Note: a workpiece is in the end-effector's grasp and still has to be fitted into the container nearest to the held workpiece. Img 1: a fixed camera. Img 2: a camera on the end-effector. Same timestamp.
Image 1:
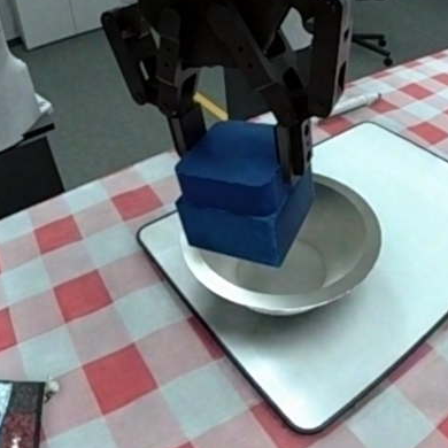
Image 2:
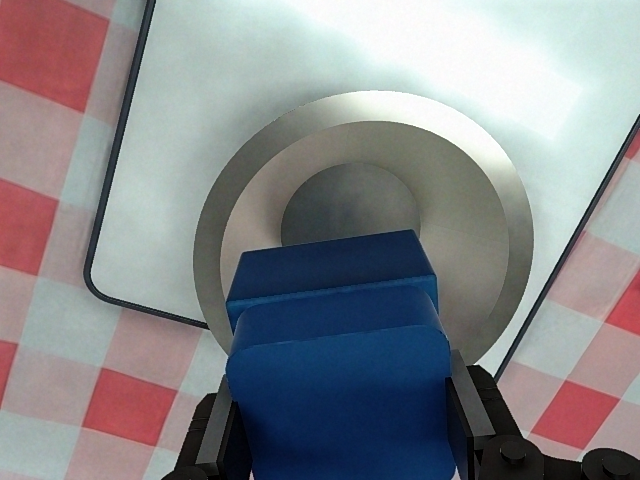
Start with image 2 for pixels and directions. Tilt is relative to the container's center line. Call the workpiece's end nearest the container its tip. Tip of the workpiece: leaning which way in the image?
Right

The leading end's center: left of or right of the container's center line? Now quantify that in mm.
16.8 mm left

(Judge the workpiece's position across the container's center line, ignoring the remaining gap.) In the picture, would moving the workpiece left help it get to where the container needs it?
No

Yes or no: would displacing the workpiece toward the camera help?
Yes

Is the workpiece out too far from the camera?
Yes

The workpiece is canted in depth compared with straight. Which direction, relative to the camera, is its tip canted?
Toward the camera

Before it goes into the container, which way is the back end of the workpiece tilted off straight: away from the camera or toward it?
The back end is tilted 1.6° away from the camera.
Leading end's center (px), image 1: (253,223)
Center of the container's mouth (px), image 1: (281,227)
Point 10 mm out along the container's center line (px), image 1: (281,216)
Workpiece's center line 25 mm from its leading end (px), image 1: (247,193)
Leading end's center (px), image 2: (338,313)
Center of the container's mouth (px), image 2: (367,269)
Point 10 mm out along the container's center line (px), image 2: (372,279)
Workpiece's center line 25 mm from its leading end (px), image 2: (341,352)
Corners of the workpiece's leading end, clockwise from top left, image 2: (240,250), (414,227), (425,369), (272,388)
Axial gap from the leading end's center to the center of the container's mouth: 9.1 mm
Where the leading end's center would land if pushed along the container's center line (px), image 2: (335,302)
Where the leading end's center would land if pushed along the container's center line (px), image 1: (253,233)

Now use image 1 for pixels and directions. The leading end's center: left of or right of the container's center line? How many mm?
18.5 mm left

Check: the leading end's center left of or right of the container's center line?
Left
